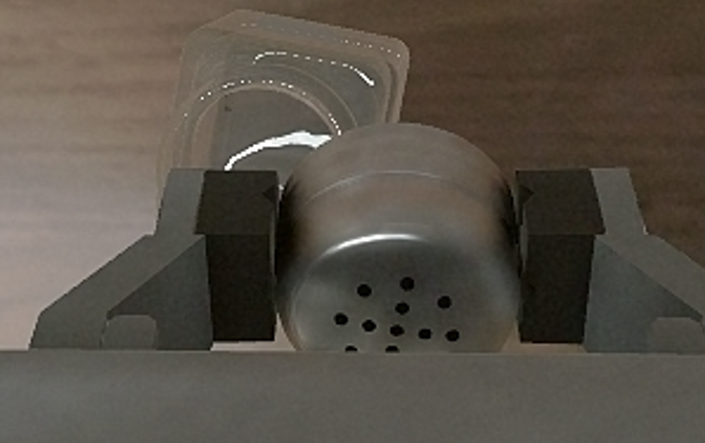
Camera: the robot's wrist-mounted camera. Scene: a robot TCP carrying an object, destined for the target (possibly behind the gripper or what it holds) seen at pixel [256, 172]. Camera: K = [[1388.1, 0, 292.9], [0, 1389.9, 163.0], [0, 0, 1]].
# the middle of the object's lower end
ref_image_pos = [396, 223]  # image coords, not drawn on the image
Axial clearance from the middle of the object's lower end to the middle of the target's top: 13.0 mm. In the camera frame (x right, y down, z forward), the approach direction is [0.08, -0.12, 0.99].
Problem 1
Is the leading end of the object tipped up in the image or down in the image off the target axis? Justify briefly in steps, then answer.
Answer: Leading end at [396, 223]
20 mm back along its center line: [396, 317]
If it were straight, that would be at [394, 250]
The difference has a component of 70.7 px down in the image
At about 7.91 px/mm, that's 70.7 / 7.91 = 8.9 mm
Its back end leans asin(8.9 / 20) = 26° that way, so its leading end points up in the image
Answer: Up

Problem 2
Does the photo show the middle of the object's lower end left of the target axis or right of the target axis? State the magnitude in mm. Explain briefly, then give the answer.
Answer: Leading end at [396, 223], target at [256, 172]
Gap along the axis ≈ 13.0 mm
Pushed straight on, it lands at [396, 208]
Its miss has a component of 140.3 px right
Scale that way ≈ 6.79 px/mm
Offset = 140.3 / 6.79 = 20.7 mm
Answer: Right, 20.7 mm

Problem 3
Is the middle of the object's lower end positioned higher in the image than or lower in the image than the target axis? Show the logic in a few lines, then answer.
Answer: Leading end at [396, 223], target at [256, 172]
Gap along the axis ≈ 13.0 mm
Pushed straight on, it lands at [396, 208]
Its miss has a component of 34.3 px down in the image
Scale that way ≈ 6.74 px/mm
Offset = 34.3 / 6.74 = 5.1 mm
Answer: Lower

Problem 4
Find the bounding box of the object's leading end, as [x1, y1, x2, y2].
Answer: [277, 122, 515, 314]

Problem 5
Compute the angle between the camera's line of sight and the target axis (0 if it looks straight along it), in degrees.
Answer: 10°

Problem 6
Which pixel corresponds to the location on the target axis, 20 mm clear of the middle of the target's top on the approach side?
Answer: [240, 192]

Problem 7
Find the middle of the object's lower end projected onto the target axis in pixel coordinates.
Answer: [246, 184]
